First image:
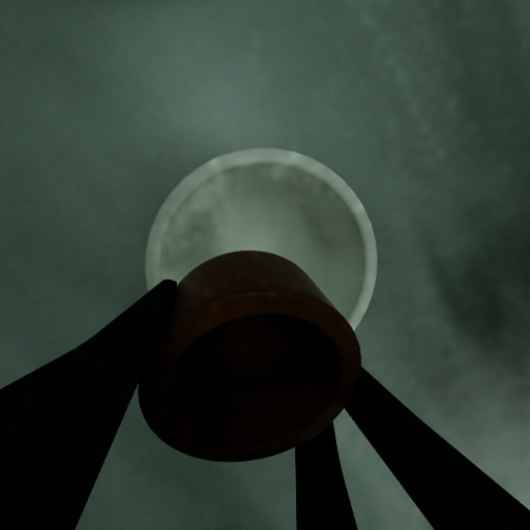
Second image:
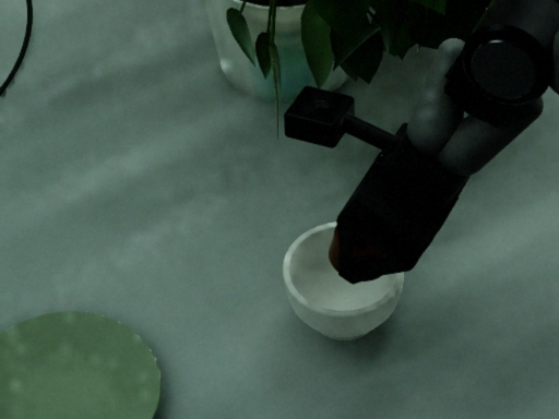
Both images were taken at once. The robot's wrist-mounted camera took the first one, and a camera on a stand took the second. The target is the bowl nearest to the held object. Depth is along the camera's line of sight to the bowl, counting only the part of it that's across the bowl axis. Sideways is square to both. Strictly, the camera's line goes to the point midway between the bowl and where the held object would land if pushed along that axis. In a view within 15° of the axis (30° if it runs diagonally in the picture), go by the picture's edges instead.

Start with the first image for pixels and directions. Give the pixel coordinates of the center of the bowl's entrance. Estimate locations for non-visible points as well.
(268, 272)
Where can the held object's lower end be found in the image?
(246, 321)
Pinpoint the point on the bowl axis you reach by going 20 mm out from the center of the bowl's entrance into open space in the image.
(278, 283)
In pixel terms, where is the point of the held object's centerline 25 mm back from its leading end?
(258, 387)
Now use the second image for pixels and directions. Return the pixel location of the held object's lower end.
(358, 259)
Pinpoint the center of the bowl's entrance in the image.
(343, 267)
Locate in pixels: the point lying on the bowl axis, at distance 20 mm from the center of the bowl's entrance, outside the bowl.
(343, 251)
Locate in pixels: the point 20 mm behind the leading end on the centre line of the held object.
(363, 242)
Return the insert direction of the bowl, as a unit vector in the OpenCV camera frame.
[0.04, 0.65, 0.76]
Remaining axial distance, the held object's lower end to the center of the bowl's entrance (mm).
22.3 mm
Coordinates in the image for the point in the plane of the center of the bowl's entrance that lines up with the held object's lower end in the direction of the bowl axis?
(358, 277)
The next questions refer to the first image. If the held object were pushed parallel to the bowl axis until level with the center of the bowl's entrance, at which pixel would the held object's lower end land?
(243, 300)
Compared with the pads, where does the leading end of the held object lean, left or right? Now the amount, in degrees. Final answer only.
Right, 1.2 degrees
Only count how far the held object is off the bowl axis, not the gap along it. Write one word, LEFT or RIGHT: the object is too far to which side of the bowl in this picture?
LEFT
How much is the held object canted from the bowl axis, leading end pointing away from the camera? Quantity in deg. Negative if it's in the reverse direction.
-12.9
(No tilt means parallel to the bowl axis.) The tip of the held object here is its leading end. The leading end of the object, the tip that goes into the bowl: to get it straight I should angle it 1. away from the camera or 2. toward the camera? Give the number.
1
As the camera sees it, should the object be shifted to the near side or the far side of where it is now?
the near side
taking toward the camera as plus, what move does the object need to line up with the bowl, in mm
+6.6 mm
